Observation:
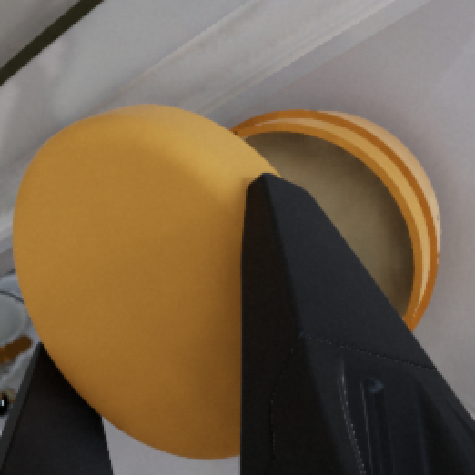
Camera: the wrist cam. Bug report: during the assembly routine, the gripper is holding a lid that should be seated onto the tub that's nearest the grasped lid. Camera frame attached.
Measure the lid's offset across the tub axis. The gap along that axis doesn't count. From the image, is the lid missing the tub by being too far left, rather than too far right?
Yes
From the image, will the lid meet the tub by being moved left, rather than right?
No
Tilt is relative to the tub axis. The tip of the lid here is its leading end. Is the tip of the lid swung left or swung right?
It's swung right.
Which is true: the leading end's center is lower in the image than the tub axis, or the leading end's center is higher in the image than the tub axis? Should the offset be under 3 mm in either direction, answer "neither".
higher
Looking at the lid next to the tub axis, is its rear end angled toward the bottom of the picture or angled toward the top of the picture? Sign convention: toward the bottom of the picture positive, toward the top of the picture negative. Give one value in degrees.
7
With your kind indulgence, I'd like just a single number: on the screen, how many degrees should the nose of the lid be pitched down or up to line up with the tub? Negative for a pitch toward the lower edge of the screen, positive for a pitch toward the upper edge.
-7°
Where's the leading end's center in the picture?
[171, 281]
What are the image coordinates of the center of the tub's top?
[284, 262]
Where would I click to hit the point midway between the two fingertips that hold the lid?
[148, 284]
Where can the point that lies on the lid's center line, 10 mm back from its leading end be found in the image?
[140, 301]
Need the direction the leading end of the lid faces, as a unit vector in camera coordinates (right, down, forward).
[0.65, -0.28, 0.71]
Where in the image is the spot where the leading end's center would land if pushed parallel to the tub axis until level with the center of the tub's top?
[240, 237]
